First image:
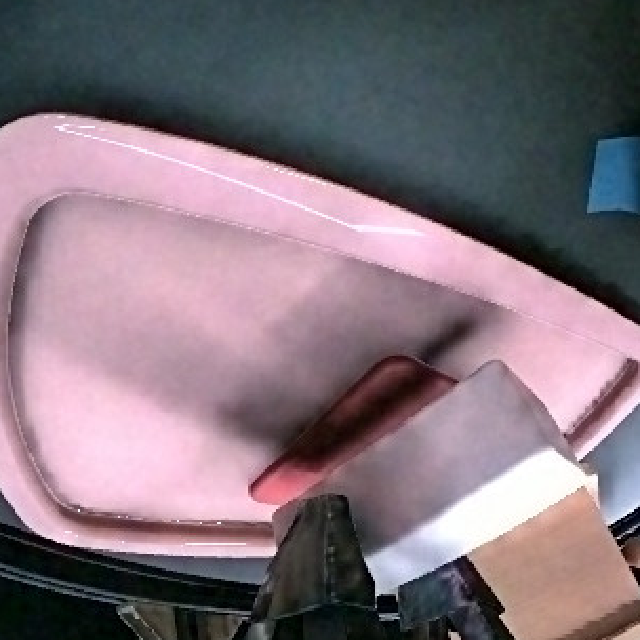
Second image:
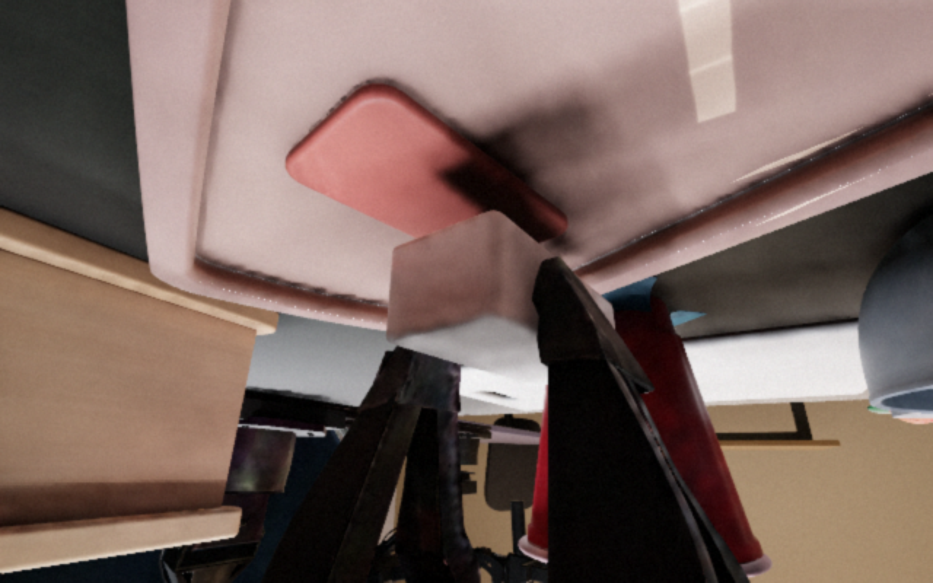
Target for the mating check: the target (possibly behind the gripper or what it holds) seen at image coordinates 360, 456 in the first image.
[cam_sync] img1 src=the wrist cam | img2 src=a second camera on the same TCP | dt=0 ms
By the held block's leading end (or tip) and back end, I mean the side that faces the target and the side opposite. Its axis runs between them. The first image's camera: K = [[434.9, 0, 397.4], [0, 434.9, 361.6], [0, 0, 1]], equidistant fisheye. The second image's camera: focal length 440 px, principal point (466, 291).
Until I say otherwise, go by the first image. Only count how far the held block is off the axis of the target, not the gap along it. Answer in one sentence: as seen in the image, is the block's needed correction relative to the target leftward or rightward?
Its needed correction is leftward.
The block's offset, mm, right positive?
11 mm
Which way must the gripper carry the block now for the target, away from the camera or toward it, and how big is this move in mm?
Away from the camera, 21 mm.
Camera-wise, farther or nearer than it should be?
Nearer
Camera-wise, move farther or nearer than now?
Farther
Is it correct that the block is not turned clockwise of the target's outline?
No
